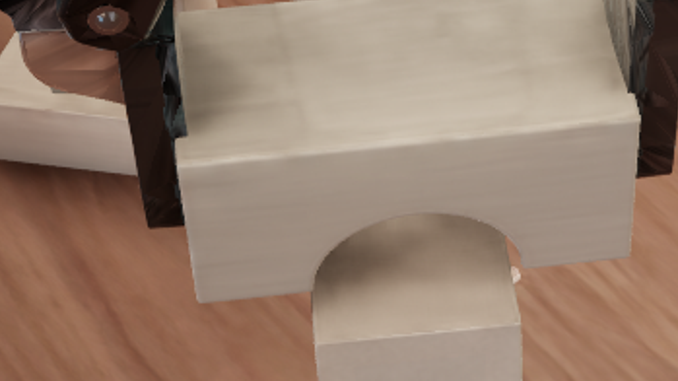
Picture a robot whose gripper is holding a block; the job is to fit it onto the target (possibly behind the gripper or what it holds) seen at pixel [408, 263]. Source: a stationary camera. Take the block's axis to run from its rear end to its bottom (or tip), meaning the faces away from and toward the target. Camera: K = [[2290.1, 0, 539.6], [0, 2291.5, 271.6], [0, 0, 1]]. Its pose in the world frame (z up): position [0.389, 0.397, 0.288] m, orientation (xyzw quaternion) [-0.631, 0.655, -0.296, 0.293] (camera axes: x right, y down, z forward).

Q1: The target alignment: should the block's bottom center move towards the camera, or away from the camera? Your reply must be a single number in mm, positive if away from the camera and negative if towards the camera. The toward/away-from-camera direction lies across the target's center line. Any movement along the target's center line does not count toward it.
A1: -4.8
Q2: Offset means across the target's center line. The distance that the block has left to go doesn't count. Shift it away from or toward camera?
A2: Toward
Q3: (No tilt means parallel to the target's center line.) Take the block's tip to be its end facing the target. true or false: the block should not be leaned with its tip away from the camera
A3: true
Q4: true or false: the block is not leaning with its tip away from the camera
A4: false
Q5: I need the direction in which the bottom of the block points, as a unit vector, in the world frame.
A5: [0.15, 0.02, -0.99]
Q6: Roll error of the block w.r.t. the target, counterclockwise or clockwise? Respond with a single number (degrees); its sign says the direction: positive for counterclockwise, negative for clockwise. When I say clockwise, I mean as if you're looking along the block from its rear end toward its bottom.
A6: 1
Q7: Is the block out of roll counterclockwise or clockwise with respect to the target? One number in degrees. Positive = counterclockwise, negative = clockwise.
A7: 1
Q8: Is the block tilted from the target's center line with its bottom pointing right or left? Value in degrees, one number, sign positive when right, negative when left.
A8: -1
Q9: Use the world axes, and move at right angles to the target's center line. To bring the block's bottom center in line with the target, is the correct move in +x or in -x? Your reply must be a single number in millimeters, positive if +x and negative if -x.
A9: -4.8
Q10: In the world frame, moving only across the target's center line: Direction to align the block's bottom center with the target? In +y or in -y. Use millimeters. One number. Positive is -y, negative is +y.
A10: 0.4
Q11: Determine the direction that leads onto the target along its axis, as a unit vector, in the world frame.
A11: [0.00, 0.00, -1.00]
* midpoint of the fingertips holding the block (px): [402, 174]
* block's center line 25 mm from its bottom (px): [399, 81]
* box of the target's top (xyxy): [300, 188, 524, 344]
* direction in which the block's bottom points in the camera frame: [-0.02, 0.65, 0.76]
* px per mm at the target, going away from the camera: 4.5
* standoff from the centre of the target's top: 6.7 mm
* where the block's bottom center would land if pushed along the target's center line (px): [406, 242]
